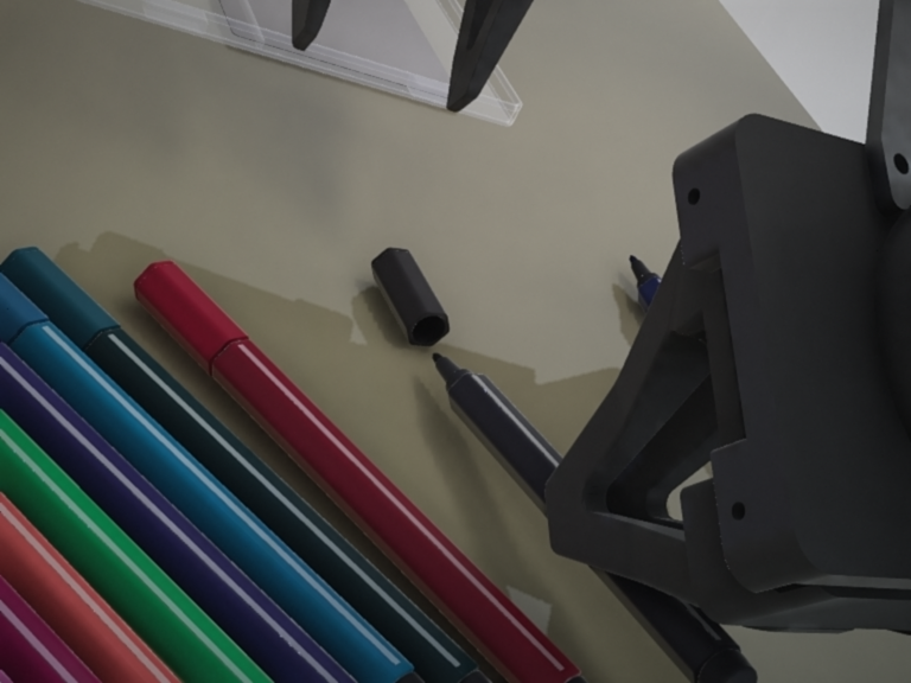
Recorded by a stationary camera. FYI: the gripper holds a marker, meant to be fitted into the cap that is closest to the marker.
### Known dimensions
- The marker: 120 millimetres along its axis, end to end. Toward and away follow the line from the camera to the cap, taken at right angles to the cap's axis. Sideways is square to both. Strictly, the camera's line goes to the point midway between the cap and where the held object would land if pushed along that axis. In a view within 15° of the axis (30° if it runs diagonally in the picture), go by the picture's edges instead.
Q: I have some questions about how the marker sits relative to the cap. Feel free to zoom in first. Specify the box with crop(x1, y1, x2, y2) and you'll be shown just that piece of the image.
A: crop(330, 260, 550, 480)
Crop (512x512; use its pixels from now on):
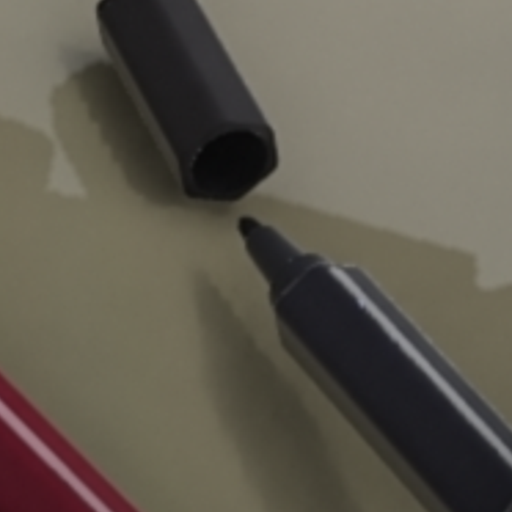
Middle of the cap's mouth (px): (229, 162)
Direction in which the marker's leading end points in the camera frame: [-0.45, -0.48, 0.75]

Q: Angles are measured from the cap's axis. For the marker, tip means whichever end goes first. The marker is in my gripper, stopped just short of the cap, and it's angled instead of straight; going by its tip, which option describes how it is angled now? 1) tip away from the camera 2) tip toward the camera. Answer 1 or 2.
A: 1
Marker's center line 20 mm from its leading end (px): (333, 320)
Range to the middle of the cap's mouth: 37.2 cm

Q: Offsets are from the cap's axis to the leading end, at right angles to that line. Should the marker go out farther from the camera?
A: Yes

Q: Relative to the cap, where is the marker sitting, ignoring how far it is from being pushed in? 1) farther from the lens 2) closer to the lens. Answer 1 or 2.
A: 2
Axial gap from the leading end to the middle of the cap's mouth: 10 mm

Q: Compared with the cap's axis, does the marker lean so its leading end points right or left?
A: Left

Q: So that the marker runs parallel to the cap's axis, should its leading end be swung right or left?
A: Right
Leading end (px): (240, 218)
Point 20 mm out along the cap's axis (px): (303, 290)
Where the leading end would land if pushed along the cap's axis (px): (206, 157)
